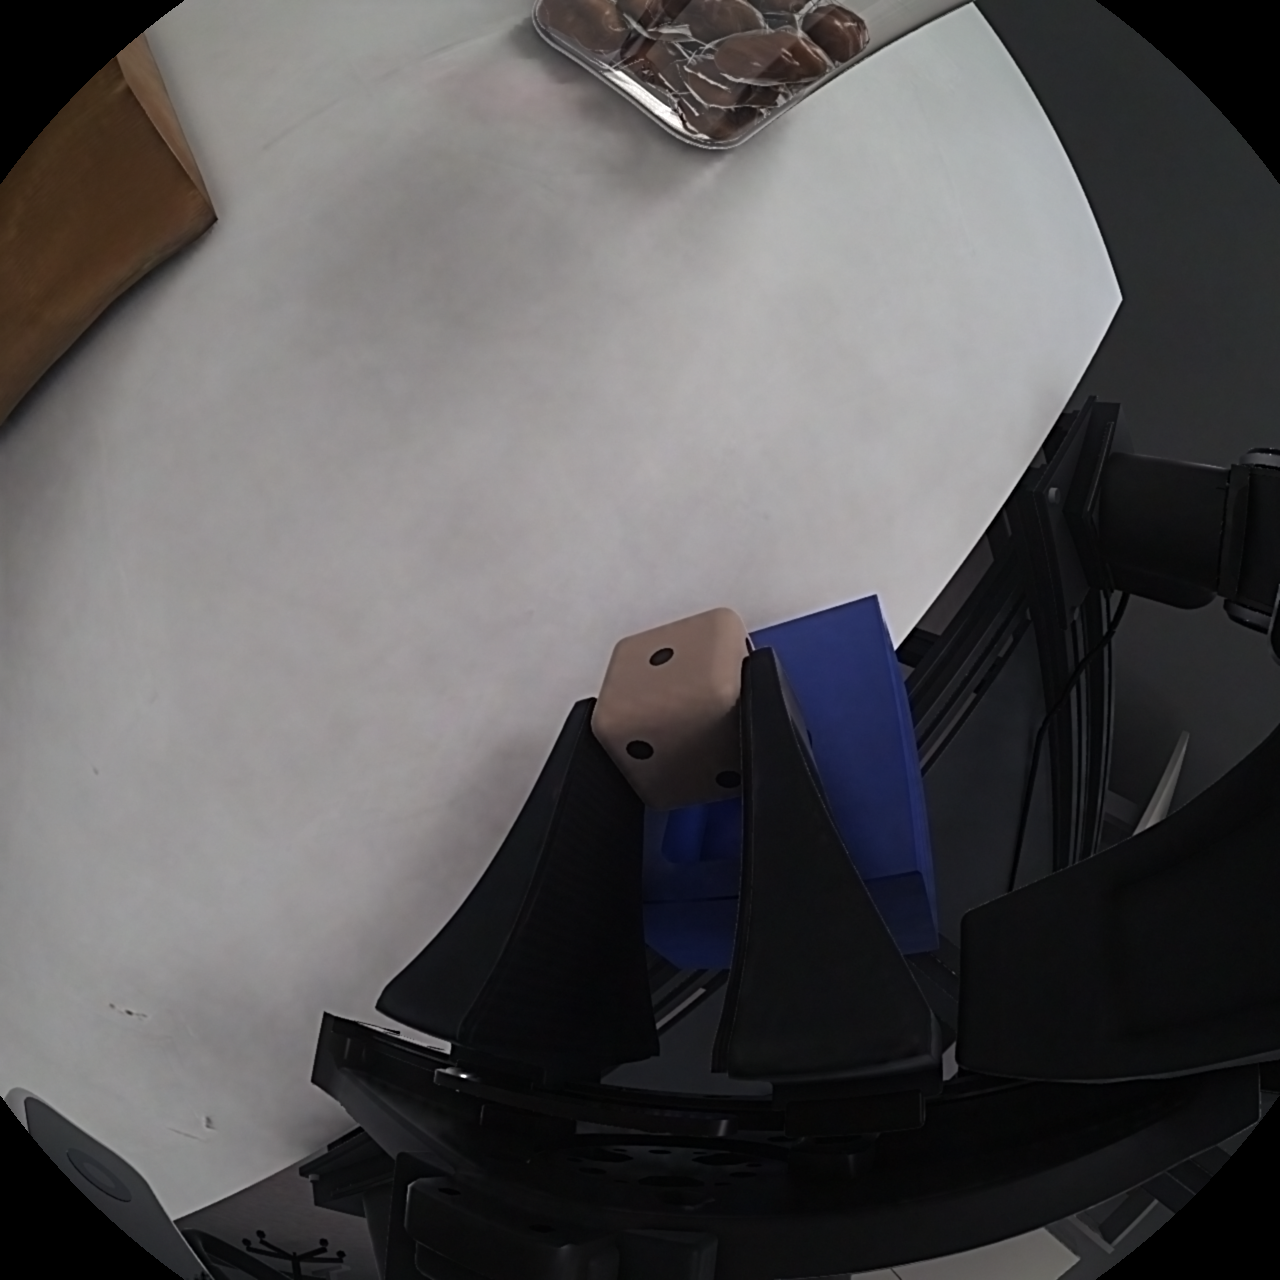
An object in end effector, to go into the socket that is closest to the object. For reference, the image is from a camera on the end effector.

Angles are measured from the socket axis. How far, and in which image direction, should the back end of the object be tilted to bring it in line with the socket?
3.0° to the left
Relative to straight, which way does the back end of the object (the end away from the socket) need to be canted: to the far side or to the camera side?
Far side
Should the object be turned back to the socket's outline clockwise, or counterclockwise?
clockwise
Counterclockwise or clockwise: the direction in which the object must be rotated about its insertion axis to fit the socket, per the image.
clockwise
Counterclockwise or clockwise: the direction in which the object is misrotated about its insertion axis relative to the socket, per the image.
counterclockwise
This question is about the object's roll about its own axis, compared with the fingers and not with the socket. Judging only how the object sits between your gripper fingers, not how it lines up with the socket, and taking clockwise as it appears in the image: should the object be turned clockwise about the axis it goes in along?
Yes
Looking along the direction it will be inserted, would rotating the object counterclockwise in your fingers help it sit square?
No
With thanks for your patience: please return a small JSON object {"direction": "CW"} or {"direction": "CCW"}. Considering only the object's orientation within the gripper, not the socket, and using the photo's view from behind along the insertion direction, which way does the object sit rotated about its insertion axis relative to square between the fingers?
{"direction": "CCW"}
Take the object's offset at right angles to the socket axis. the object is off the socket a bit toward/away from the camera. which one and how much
away, 3.1 mm
